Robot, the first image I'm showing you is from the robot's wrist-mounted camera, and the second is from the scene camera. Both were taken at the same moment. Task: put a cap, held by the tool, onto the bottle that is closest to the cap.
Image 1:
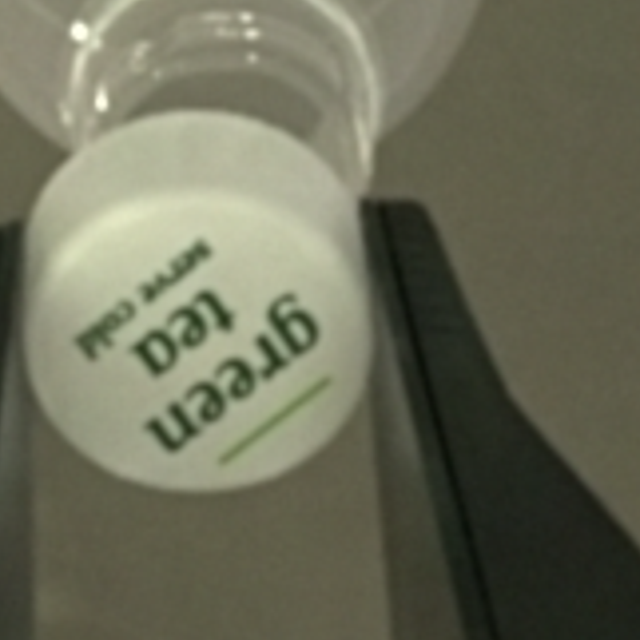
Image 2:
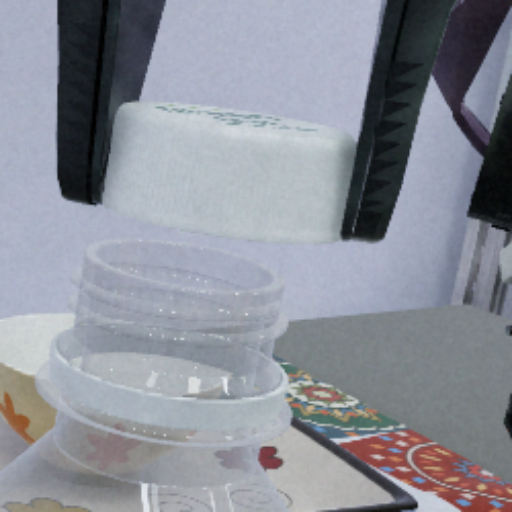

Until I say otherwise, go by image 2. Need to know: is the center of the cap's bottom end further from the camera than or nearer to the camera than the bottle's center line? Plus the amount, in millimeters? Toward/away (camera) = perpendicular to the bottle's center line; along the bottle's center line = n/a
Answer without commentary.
further, 5 mm

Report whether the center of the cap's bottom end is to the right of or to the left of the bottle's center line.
right

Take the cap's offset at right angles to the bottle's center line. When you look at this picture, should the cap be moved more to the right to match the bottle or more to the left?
left

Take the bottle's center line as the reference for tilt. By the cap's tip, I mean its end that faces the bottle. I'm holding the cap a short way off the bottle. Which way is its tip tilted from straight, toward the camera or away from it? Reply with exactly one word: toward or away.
toward

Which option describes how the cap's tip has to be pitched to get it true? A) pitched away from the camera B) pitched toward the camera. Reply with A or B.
A

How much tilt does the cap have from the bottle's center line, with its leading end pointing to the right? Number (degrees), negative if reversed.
1

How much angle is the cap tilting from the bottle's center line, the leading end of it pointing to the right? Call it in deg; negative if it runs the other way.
1
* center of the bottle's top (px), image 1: (226, 178)
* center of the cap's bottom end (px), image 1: (194, 261)
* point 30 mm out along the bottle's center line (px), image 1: (238, 380)
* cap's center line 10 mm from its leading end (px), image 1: (198, 331)
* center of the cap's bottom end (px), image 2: (222, 218)
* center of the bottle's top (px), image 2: (185, 263)
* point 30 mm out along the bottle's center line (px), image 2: (225, 15)
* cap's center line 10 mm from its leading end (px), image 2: (234, 138)
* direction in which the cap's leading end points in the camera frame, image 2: [-0.13, 0.96, 0.23]
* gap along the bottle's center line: 5 mm
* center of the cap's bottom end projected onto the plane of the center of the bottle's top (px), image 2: (215, 260)
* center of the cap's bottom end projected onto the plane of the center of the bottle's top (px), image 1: (193, 228)
